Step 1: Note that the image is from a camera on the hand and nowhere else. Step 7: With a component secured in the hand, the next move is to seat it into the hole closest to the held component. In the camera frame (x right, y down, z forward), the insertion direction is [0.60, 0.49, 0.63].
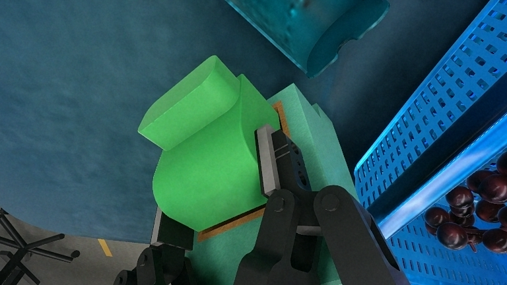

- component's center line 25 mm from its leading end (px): x=212, y=146
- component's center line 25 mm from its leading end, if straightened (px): x=212, y=150
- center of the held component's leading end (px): x=240, y=169
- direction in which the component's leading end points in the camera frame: [0.61, 0.57, 0.55]
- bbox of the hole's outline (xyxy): [202, 106, 298, 234]
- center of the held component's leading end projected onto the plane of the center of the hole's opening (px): x=244, y=171
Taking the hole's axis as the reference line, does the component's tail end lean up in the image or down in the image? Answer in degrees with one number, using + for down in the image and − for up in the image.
-4
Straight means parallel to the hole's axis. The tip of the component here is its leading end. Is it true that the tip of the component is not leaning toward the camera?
No
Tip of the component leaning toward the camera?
Yes
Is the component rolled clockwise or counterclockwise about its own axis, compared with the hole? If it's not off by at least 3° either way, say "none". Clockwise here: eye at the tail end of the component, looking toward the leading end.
none
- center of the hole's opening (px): x=241, y=166
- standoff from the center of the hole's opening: 4.3 mm
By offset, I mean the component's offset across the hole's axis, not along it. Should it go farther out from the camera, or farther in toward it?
Farther out from the camera, 5.4 mm.
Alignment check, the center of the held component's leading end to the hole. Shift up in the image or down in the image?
up
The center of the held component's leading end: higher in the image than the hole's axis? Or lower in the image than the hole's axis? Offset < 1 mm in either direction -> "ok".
lower
